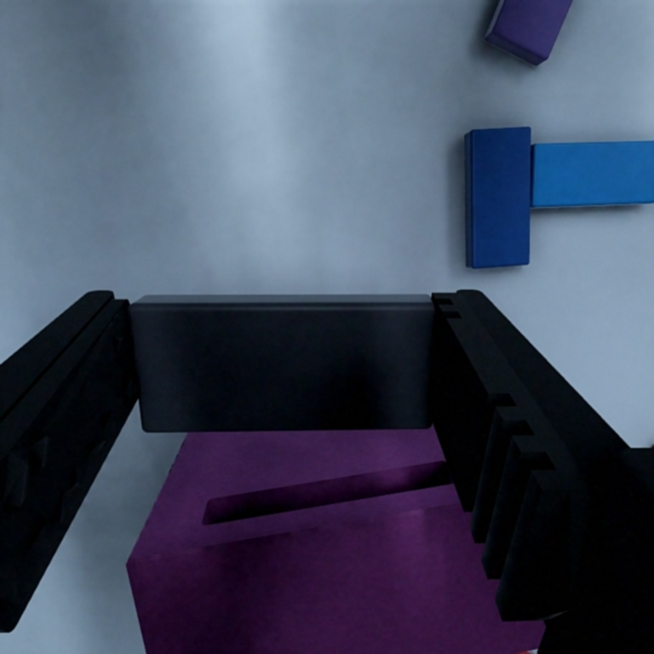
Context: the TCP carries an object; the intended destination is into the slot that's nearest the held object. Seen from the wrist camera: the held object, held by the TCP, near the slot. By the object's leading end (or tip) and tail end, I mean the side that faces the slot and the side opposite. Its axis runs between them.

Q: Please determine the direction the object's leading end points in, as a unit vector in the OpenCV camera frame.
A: [-0.01, 0.96, 0.29]

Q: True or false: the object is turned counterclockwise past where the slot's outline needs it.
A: False

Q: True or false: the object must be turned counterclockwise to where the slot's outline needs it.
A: True

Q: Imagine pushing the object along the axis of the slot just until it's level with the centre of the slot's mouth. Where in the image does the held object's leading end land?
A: (303, 520)

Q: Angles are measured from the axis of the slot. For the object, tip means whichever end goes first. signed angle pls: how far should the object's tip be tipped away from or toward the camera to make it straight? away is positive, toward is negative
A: -6°

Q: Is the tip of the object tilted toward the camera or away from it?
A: away

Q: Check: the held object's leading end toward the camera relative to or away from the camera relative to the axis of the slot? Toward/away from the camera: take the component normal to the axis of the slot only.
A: toward

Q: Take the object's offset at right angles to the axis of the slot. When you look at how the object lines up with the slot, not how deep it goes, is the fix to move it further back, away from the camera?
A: Yes

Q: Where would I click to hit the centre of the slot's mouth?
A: (331, 490)

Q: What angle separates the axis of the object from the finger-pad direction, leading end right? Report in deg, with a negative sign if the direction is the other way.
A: 0

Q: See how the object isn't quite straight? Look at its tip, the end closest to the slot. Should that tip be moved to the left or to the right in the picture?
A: Right

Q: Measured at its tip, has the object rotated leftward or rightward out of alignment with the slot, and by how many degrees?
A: Leftward, 7°

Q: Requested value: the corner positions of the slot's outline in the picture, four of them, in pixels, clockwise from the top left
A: (208, 499), (445, 460), (462, 482), (200, 526)

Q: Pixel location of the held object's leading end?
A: (289, 422)

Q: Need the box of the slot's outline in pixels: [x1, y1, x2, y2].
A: [200, 460, 462, 526]

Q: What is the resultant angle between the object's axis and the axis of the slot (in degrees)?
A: 9°

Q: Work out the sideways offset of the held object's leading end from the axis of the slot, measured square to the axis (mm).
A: 9.2 mm
